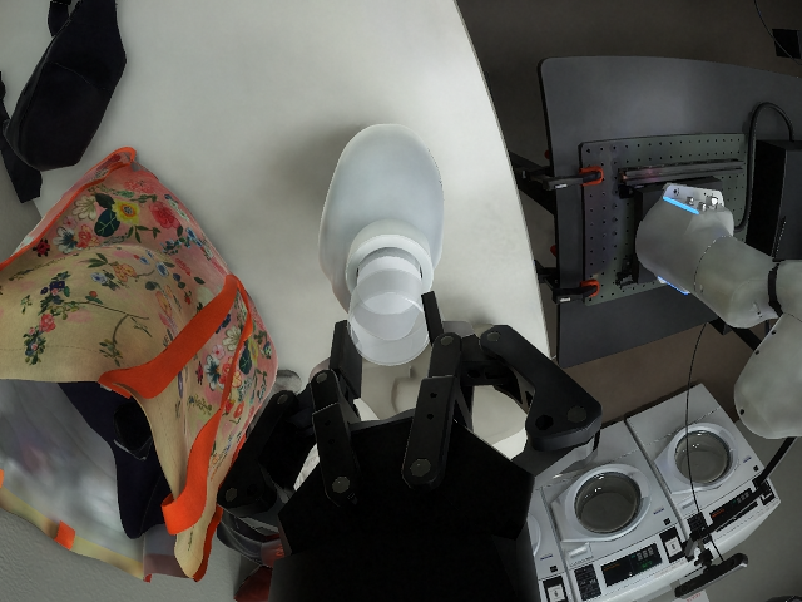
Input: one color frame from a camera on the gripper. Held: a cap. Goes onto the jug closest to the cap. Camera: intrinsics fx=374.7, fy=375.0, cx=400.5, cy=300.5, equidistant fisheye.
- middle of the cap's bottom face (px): (390, 306)
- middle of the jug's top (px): (389, 286)
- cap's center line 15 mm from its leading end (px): (390, 320)
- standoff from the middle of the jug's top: 23.7 mm
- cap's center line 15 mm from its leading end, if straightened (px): (391, 321)
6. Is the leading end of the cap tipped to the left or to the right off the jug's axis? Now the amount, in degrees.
2 degrees right
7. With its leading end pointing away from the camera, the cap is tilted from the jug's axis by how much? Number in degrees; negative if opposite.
3
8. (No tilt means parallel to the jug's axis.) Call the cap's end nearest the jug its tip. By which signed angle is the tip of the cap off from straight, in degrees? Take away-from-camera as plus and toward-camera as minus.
+3°
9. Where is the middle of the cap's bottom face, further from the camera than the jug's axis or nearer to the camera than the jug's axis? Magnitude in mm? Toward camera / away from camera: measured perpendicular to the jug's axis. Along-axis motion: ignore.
0.1 mm nearer
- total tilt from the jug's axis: 4 degrees
